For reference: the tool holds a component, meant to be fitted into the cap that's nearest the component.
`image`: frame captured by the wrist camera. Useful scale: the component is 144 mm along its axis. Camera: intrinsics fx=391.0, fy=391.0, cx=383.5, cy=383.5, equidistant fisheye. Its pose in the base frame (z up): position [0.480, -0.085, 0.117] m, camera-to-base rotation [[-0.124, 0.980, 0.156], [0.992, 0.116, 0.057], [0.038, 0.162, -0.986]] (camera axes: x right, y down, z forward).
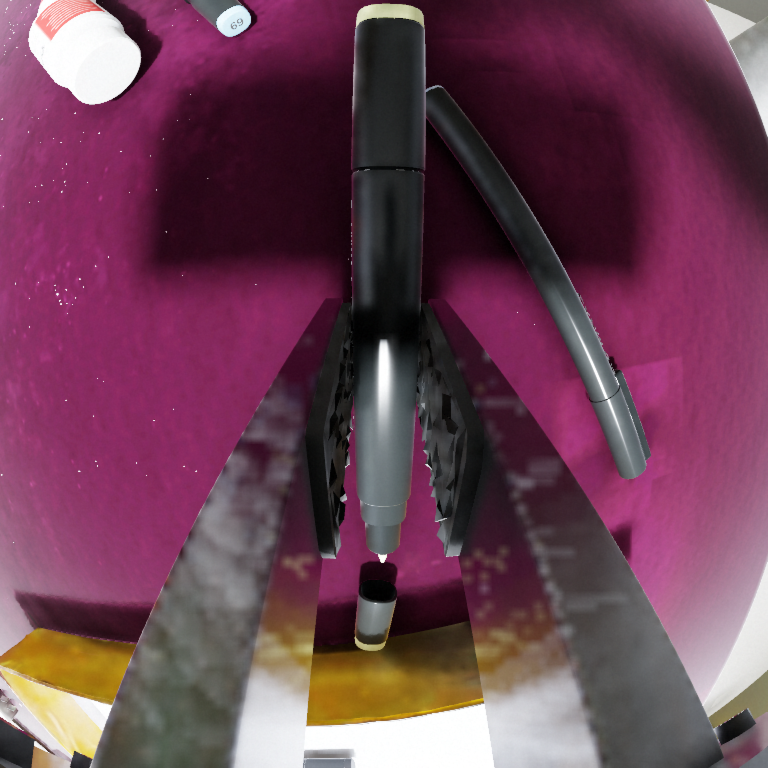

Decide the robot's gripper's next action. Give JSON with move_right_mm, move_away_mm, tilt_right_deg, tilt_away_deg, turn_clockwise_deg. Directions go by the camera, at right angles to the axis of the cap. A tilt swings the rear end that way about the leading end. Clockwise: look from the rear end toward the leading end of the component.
{"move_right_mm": 0.1, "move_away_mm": 6.8, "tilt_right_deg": 5, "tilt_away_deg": 15, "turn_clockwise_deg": 0}

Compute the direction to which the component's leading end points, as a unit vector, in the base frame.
[0.96, 0.12, -0.24]

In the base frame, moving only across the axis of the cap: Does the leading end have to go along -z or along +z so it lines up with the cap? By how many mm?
-z, 6.7 mm

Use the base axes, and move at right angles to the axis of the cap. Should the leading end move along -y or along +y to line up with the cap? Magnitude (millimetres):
+y, 0.9 mm

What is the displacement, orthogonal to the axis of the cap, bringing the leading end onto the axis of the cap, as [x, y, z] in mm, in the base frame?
[0.0, 0.9, -6.7]

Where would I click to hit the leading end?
(382, 561)

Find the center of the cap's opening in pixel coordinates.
(378, 590)

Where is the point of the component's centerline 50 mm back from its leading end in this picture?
(384, 423)

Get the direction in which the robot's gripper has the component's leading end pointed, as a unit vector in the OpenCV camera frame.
[-0.01, 0.92, 0.39]

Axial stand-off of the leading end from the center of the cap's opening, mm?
17.4 mm

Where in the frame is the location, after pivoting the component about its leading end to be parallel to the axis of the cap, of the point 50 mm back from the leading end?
(405, 407)

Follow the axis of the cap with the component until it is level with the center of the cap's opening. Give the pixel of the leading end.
(376, 602)
